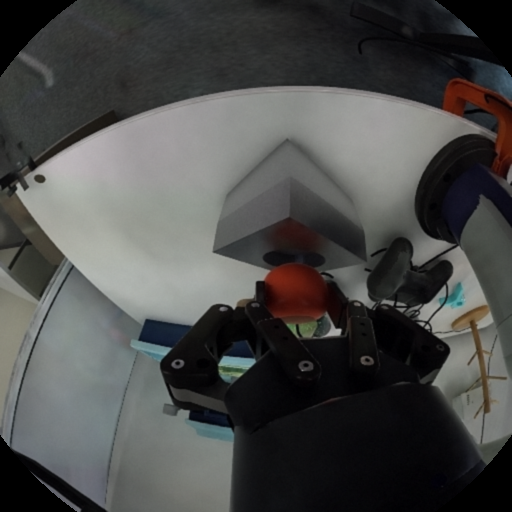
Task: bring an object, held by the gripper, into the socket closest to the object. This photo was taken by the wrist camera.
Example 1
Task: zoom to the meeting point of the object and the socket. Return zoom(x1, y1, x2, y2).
zoom(220, 200, 350, 330)
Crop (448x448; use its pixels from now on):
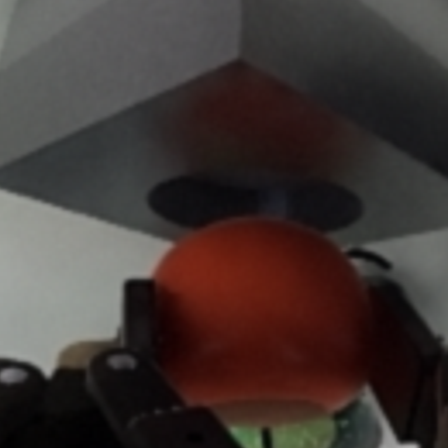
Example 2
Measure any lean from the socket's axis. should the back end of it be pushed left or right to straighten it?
left
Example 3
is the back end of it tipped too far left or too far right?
right
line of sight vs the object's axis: 63.8°
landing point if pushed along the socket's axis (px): (252, 208)
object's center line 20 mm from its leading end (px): (254, 318)
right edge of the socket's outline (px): (363, 213)
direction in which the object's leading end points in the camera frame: [0.03, -0.86, 0.50]
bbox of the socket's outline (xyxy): [146, 169, 364, 238]
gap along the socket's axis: 9.5 mm
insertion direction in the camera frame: [0.10, -0.94, 0.32]
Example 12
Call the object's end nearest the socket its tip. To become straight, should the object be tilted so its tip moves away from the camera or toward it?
It should be tilted so its tip moves toward the camera.
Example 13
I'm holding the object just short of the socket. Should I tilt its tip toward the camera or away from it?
Toward the camera.
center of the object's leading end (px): (250, 244)
